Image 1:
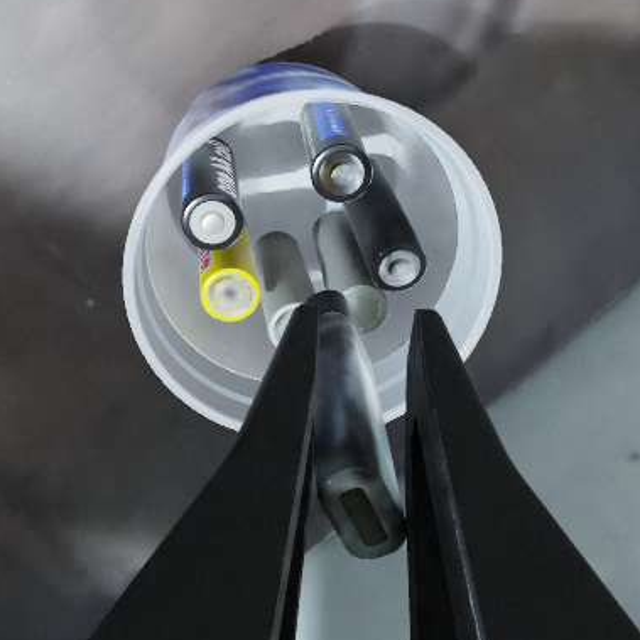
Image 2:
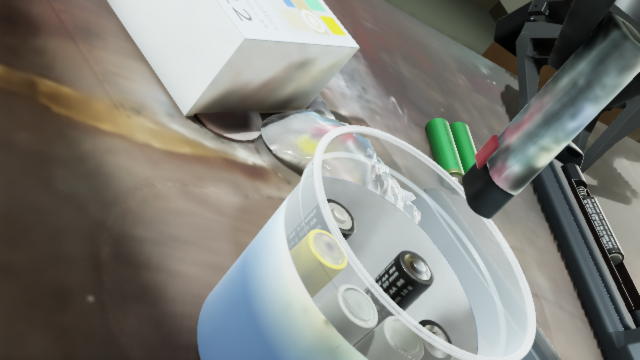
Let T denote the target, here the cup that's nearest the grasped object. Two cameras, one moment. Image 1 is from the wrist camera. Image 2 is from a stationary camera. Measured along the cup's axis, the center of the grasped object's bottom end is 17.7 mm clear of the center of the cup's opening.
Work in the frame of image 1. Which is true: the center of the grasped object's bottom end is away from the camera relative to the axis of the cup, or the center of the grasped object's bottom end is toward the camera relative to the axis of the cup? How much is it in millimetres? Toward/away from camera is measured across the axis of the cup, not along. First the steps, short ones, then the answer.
Image 1: leading end at [334, 324], cup at [319, 283]
Image 2: leading end at [475, 198], cup at [431, 234]
Let g be the gap along the axis, d the offset away from image 1's camera, and s the offset to the right in image 1
s ≈ 0.0 mm
In image 1 it looks 8.7 mm out along the axis: 0.44 g + 0.9 d = 8.7
In image 2 it looks 15.4 mm out along the axis: 0.89 g - 0.39 d + 0.22 s = 15.4
Solving: g = 17.7 mm, d = 1.0 mm
=> Away, 1.0 mm

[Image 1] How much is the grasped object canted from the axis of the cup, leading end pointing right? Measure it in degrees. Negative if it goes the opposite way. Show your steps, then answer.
Leading end at [334, 324]
50 mm back along its center line: [358, 485]
If it were straight, that would be at [389, 478]
The difference has a component of 30.8 px left
At about 6.81 px/mm, that's 30.8 / 6.81 = 4.5 mm
Its back end leans asin(4.5 / 50) = 5° that way, so its leading end points right
=> 5

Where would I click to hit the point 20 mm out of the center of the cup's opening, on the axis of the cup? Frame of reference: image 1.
[334, 325]

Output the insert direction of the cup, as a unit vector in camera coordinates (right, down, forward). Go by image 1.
[-0.17, -0.46, 0.87]

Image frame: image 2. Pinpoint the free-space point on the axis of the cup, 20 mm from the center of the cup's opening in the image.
[481, 190]

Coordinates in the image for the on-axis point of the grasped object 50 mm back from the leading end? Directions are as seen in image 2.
[611, 56]

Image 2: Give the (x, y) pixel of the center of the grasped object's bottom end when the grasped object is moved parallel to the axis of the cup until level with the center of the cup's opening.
[431, 236]

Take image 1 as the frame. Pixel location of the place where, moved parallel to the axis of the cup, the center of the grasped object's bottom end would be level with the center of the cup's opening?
[320, 287]

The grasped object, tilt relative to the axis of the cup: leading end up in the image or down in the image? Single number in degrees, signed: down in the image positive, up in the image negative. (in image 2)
5

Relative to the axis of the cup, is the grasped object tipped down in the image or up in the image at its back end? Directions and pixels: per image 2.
Up
